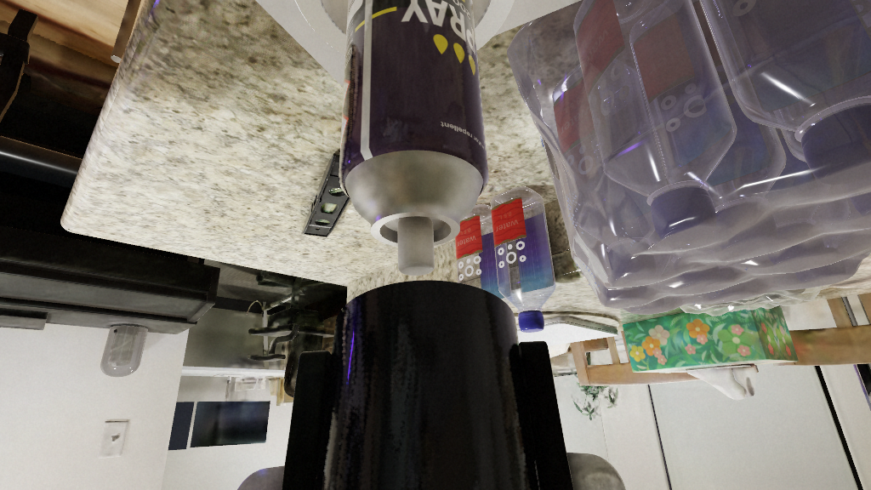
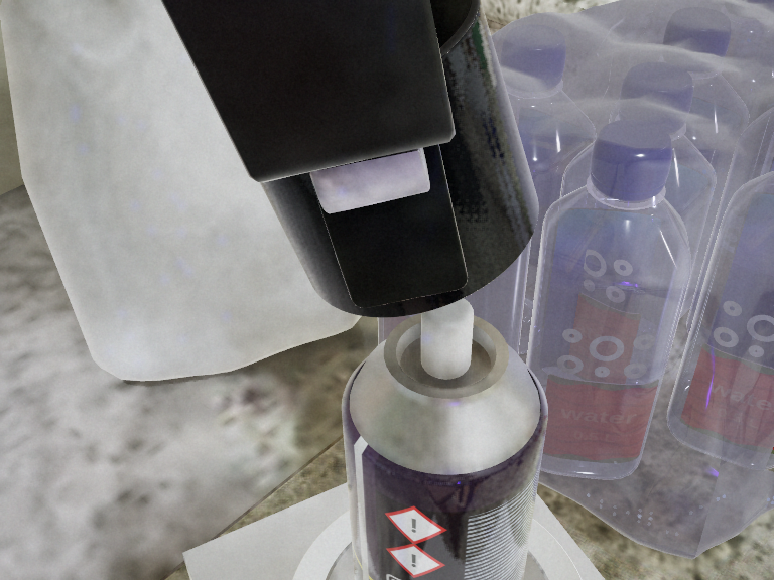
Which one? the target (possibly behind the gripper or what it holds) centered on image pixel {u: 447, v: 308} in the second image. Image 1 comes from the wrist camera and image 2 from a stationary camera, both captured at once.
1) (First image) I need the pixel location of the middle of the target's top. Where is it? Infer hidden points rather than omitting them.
[416, 271]
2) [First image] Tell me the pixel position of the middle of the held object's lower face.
[426, 330]
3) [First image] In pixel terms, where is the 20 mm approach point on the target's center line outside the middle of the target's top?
[417, 333]
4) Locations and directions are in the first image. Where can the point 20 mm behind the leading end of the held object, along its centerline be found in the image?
[426, 398]
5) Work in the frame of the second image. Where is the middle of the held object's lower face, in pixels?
[419, 231]
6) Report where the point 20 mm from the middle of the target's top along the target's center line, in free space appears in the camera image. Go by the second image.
[450, 238]
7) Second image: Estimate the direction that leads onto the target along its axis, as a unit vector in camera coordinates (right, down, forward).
[0.02, 0.76, 0.65]
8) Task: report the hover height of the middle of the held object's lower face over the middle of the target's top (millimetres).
20.2 mm
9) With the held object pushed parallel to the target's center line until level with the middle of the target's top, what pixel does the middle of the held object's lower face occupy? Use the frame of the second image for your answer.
[419, 301]
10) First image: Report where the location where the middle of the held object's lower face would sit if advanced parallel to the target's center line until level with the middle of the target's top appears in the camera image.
[424, 264]
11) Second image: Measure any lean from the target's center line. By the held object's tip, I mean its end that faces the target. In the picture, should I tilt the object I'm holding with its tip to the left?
Yes
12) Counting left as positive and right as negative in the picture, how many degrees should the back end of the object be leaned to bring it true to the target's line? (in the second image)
-18°
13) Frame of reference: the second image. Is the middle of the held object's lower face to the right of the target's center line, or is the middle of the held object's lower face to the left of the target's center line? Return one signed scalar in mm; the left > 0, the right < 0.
6.6
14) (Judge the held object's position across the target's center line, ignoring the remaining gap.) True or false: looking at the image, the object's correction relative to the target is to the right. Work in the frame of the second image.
True
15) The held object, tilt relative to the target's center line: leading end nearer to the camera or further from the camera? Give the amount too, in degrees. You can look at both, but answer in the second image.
further, 2 degrees
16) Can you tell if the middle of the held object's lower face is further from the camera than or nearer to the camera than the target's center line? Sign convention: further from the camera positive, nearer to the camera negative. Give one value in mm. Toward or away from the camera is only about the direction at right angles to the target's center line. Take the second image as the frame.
2.3
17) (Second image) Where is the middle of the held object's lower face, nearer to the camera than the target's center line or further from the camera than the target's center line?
further
